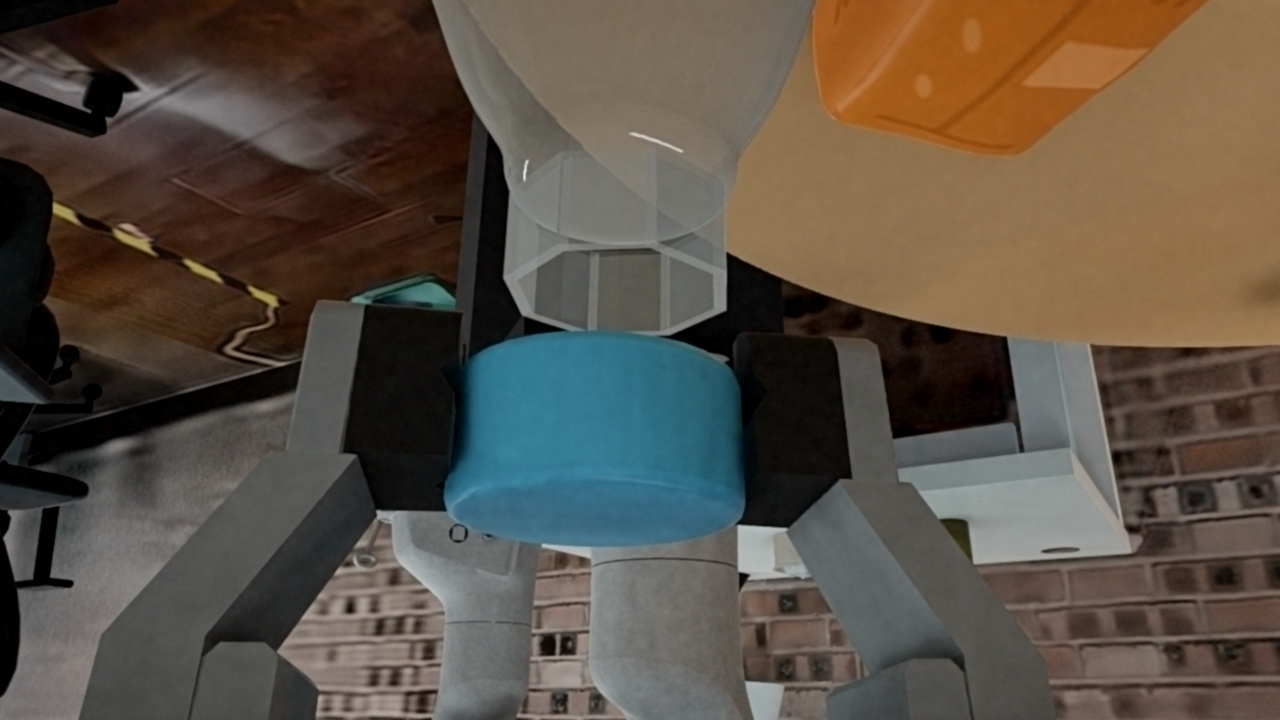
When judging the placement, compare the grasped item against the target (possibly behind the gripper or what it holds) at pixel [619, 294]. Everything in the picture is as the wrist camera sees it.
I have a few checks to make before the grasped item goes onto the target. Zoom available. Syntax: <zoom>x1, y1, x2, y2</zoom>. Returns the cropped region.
<zoom>390, 210, 880, 700</zoom>
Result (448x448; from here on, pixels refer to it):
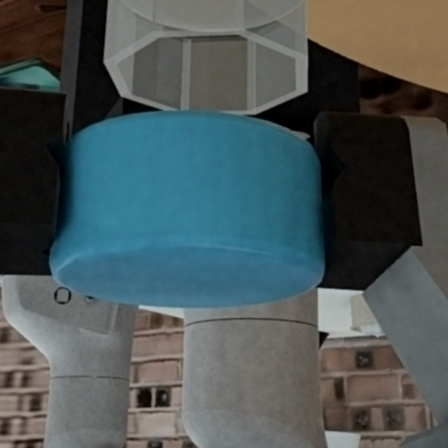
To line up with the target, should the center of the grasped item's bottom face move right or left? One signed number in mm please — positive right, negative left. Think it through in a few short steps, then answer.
Leading end at [190, 160], target at [209, 77]
Gap along the axis ≈ 9.9 mm
Pushed straight on, it lands at [192, 85]
Its miss has a component of 16.3 px left
Scale that way ≈ 8.13 px/mm
Offset = 16.3 / 8.13 = 2.0 mm
Answer: 2.0
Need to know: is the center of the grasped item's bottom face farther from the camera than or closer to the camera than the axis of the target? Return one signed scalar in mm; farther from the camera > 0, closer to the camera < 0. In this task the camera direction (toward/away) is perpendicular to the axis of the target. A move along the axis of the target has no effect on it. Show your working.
Leading end at [190, 160], target at [209, 77]
Gap along the axis ≈ 9.9 mm
Pushed straight on, it lands at [192, 85]
Its miss has a component of 8.5 px farther from the camera
Scale that way ≈ 3.46 px/mm
Offset = 8.5 / 3.46 = 2.5 mm
Answer: 2.5
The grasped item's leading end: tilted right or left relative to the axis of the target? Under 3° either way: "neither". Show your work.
Leading end at [190, 160]
10 mm back along its center line: [188, 240]
If it were straight, that would be at [188, 241]
The difference has a component of 0.6 px right
At about 8.67 px/mm, that's 0.6 / 8.67 = 0.1 mm
Its rear end leans asin(0.1 / 10) = 1° that way, so its leading end points left
Answer: neither
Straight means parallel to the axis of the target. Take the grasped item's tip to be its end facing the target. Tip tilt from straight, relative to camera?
2° away from the camera.
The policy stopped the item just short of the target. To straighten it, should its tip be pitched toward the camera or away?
Its tip should be pitched toward the camera.
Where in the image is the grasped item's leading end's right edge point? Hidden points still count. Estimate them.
[319, 162]
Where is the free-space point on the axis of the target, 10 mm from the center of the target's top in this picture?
[207, 154]
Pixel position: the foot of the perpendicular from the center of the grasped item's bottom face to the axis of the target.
[207, 153]
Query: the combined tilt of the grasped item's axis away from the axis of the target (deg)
2
